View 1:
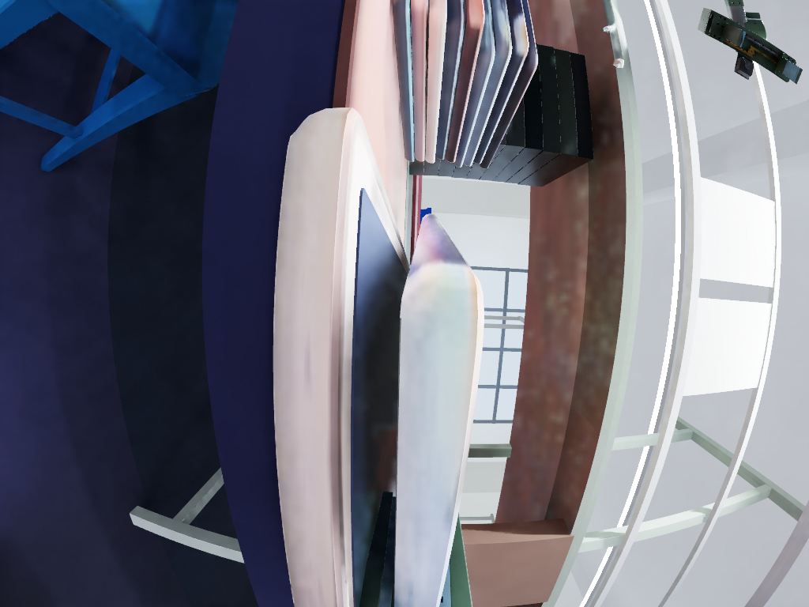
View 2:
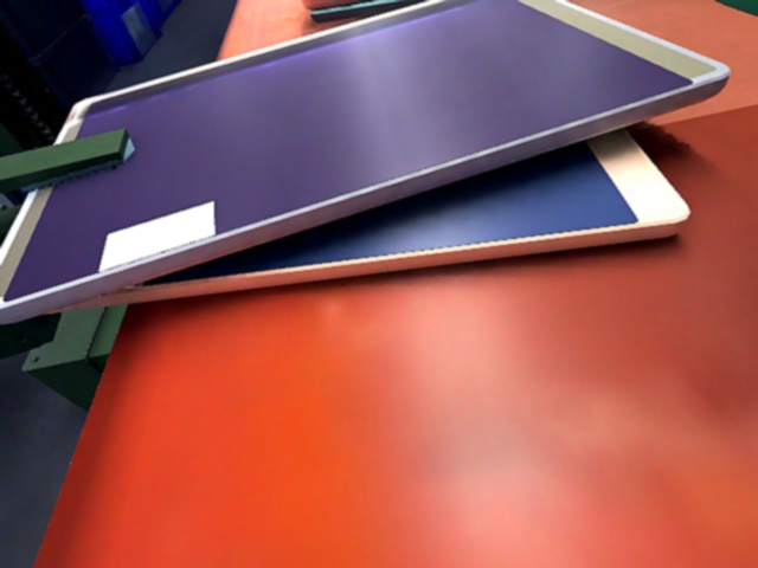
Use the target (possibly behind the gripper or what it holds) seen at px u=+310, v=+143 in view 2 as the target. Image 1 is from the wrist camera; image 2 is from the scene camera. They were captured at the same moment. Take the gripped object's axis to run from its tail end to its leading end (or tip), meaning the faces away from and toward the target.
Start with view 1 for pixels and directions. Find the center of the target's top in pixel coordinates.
(395, 405)

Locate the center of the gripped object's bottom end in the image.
(413, 380)

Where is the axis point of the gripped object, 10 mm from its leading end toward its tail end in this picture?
(430, 381)

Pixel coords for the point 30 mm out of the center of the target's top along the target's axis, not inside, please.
(449, 407)

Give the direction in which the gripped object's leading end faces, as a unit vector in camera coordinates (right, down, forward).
[-1.00, -0.04, 0.05]

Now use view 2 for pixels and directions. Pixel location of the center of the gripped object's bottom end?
(334, 111)

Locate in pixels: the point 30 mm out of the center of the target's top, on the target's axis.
(293, 86)

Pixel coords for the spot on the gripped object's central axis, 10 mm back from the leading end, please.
(329, 92)

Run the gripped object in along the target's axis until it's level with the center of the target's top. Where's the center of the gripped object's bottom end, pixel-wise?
(338, 128)

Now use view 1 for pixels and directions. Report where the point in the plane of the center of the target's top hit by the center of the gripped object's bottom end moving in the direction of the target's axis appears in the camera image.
(397, 379)

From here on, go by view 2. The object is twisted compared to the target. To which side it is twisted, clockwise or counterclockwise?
Counterclockwise

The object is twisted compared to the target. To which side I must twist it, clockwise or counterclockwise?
Clockwise

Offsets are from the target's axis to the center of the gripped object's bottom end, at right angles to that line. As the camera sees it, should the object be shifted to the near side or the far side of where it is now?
the near side

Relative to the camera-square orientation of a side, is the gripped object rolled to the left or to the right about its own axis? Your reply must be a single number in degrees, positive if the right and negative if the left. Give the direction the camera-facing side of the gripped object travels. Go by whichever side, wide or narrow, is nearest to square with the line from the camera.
6.0

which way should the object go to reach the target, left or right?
left
